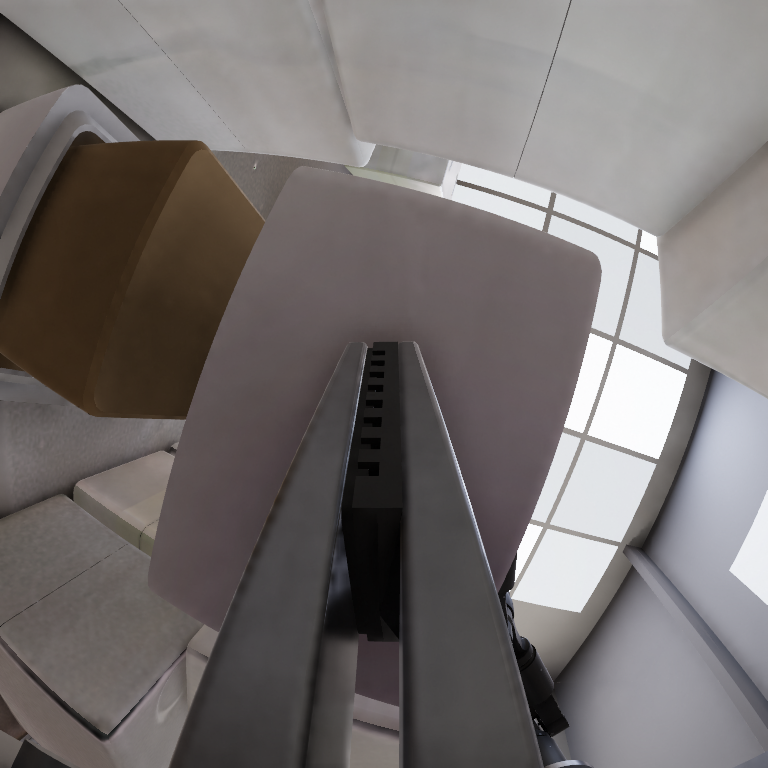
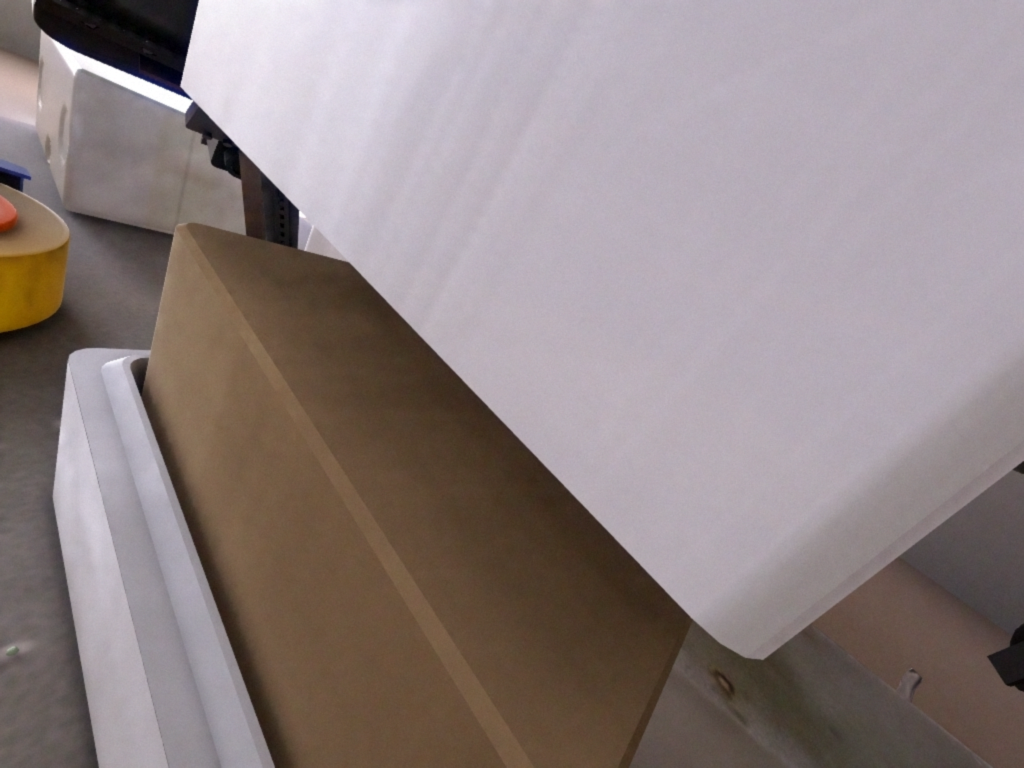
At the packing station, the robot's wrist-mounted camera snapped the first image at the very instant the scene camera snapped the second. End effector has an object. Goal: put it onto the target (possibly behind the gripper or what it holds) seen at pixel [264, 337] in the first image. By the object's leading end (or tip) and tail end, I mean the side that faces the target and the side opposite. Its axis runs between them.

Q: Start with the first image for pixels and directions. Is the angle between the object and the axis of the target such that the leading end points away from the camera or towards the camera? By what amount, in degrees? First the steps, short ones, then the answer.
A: If it were straight, the object would be seen about 76° from end-on
It's seen about 76° from end-on
Its tail end leans 76 - 76 = 0°
So: 0°
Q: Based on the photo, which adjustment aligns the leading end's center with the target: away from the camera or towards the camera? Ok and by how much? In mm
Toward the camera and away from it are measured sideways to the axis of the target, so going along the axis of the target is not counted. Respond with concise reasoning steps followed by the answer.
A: The first image: leading end at (322, 405), target at (264, 337)
The second image: leading end at (474, 275), target at (422, 385)
Let g be the gap along the axis, d the offset away from the first image's camera, and s the offset downward in the first image
s ≈ 21.5 mm
In the first image it looks 36.8 mm out along the axis: 0.9 g + 0.43 d - 0.03 s = 36.8
In the second image it looks -1.7 mm across the axis (right is positive): -0.76 d + 0.65 s = -1.7
Solving: g = 31.8 mm, d = 20.6 mm
So: Towards, 20.6 mm
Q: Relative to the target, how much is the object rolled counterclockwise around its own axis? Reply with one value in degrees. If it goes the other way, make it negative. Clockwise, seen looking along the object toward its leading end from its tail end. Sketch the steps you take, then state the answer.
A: Across its leading end, its midline runs from (284, 514) to (365, 294)
Matched to the target, that would run from (284, 514) to (365, 293)
So it's rolled about 0°
So: 0
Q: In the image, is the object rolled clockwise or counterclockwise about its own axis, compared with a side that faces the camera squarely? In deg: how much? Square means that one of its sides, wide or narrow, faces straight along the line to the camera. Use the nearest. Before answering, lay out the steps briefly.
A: Across its leading end, its midline runs from (284, 514) to (365, 294)
Square to the camera, that would run from (282, 515) to (365, 295)
So it's rolled about 3° counterclockwise
So: Counterclockwise, 3°
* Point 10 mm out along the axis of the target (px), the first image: (283, 343)
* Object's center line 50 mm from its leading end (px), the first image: (419, 441)
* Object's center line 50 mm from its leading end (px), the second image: (553, 129)
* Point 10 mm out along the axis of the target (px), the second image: (436, 359)
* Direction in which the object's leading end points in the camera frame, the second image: [-0.51, 0.79, 0.34]
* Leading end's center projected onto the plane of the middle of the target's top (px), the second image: (435, 351)
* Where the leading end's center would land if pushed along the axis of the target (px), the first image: (266, 384)
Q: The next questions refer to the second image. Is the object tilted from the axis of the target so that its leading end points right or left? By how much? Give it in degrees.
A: Left, 1°
